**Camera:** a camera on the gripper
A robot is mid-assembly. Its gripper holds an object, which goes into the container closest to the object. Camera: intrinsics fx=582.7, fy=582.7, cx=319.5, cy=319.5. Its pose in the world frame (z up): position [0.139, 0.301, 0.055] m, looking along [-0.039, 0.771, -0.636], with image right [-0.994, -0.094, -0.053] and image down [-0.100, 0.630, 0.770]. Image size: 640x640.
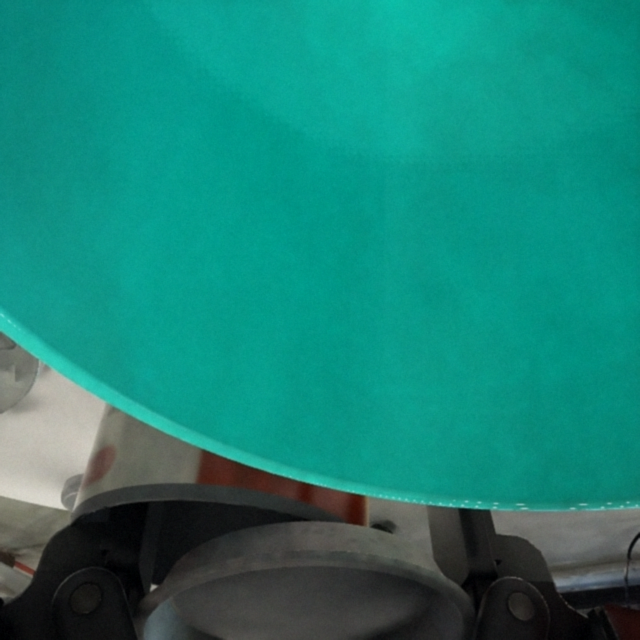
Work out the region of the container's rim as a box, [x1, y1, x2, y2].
[72, 500, 362, 596]

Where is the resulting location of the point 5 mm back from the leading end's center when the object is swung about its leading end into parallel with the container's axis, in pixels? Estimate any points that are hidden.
(302, 618)

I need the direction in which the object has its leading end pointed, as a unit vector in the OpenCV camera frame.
[-0.03, -0.66, 0.75]

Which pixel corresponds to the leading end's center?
(304, 592)

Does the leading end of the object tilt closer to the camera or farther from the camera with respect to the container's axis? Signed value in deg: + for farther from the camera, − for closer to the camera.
+10

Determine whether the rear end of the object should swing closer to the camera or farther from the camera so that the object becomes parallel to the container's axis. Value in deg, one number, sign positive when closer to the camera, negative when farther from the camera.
-10

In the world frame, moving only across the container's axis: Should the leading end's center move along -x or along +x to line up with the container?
+x

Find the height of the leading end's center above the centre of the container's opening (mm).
5.8 mm

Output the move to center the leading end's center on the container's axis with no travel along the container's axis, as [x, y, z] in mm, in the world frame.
[18.4, 1.5, 0.0]

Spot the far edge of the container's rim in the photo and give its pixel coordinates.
(222, 595)

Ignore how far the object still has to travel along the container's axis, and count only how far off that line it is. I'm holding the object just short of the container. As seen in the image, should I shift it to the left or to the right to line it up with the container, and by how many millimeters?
To the left, 18.3 mm

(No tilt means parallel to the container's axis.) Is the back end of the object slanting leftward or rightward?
It slants rightward.

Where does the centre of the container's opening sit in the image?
(219, 557)

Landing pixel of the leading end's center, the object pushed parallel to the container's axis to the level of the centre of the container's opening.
(306, 562)

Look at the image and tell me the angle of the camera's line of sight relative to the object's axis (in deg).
66°

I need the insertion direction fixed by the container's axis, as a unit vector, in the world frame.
[0.00, 0.00, -1.00]

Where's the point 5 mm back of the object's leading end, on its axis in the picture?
(304, 617)

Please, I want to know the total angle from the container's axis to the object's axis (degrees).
10°
